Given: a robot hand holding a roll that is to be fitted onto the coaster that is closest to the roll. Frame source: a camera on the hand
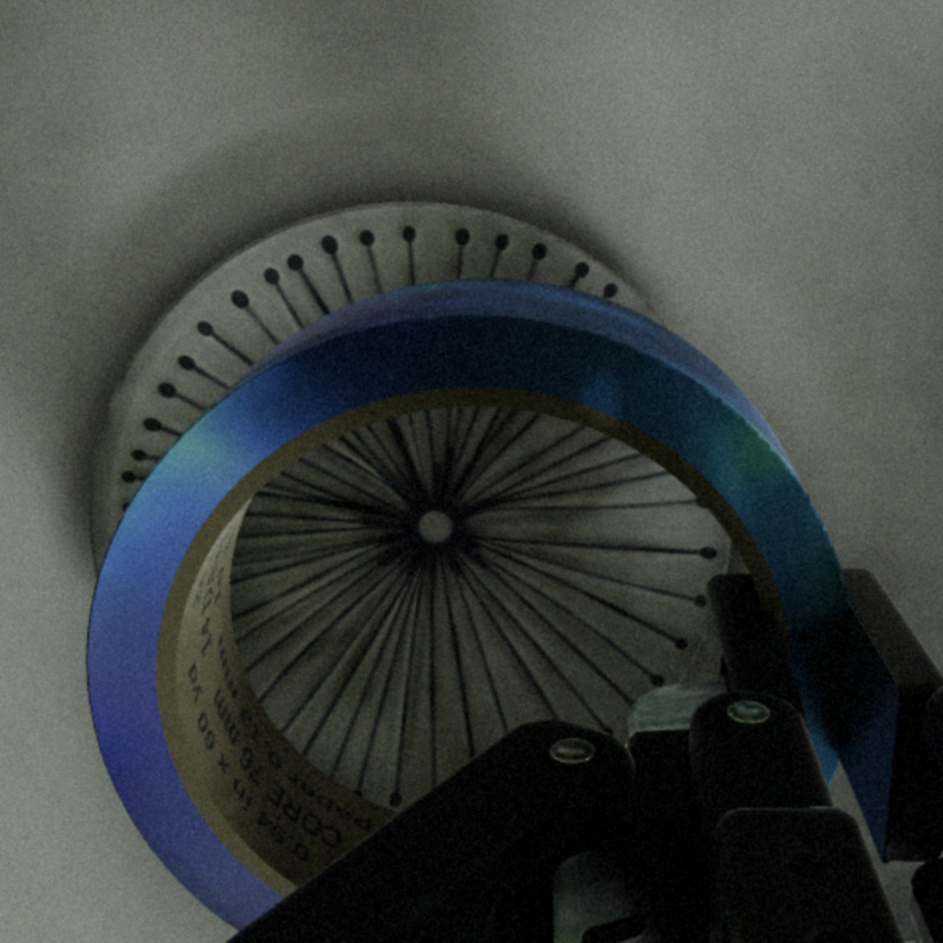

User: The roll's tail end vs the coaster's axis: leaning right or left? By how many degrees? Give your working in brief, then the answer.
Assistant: Leading end at (491, 606)
20 mm back along its center line: (481, 673)
If it were straight, that would be at (487, 649)
The difference has a component of 6.8 px left
At about 7.78 px/mm, that's 6.8 / 7.78 = 0.9 mm
Its tail end leans asin(0.9 / 20) = 3° that way, so its leading end points right
=> 3° left
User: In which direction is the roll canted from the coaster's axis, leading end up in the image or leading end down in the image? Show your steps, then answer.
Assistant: Leading end at (491, 606)
20 mm back along its center line: (481, 673)
If it were straight, that would be at (487, 649)
The difference has a component of 24.3 px down in the image
At about 7.43 px/mm, that's 24.3 / 7.43 = 3.3 mm
Its tail end leans asin(3.3 / 20) = 9° that way, so its leading end points up in the image
=> up
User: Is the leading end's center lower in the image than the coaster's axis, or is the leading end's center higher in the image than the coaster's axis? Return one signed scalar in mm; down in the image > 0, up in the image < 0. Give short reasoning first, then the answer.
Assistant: Leading end at (491, 606), coaster at (420, 525)
Gap along the axis ≈ 21.3 mm
Pushed straight on, it lands at (493, 570)
Its miss has a component of 46.8 px down in the image
Scale that way ≈ 6.03 px/mm
Offset = 46.8 / 6.03 = 7.8 mm
=> 7.8
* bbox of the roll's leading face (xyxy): [152, 279, 817, 884]
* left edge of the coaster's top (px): (85, 532)
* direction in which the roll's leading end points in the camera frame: [-0.06, -0.30, 0.95]
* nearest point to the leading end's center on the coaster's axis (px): (408, 556)
